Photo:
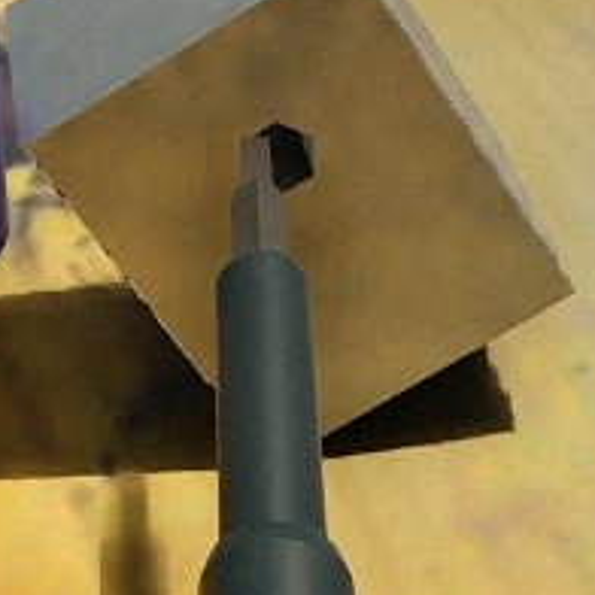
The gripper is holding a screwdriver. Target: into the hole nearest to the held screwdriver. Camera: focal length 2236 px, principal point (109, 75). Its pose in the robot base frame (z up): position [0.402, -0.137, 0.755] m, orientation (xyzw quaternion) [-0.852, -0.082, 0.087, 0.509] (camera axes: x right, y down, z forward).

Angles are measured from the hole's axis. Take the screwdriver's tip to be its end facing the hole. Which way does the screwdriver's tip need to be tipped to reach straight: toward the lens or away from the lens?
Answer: Away from the lens, by 7.2°.
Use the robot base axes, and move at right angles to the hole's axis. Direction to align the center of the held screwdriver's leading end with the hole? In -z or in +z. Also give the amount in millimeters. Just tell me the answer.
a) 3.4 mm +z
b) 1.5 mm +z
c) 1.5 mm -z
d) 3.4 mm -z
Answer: d
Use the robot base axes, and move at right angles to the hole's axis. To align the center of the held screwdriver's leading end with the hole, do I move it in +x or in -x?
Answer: +x
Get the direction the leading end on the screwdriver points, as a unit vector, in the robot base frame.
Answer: [-0.19, 0.97, 0.16]
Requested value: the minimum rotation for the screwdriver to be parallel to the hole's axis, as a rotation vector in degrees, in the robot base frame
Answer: [-8, -3, 7]
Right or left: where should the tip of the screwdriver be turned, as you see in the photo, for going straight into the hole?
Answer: left
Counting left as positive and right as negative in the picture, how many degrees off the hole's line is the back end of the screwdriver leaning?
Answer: 8.8°
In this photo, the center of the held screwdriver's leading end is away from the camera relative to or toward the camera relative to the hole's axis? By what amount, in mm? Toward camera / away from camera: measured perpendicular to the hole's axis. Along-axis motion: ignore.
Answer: Toward, 3.8 mm
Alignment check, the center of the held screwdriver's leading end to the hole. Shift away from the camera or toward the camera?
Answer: Away
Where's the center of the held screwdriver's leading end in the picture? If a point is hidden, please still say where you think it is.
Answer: (254, 139)
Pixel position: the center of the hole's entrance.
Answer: (277, 159)
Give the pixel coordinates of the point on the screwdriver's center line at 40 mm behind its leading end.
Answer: (271, 500)
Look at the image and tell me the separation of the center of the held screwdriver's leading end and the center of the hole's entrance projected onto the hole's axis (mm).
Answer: 2.2 mm
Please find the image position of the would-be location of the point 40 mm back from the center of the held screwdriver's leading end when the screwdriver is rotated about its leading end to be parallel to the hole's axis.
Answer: (341, 426)
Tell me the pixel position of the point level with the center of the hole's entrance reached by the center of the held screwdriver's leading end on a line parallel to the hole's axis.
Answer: (250, 126)
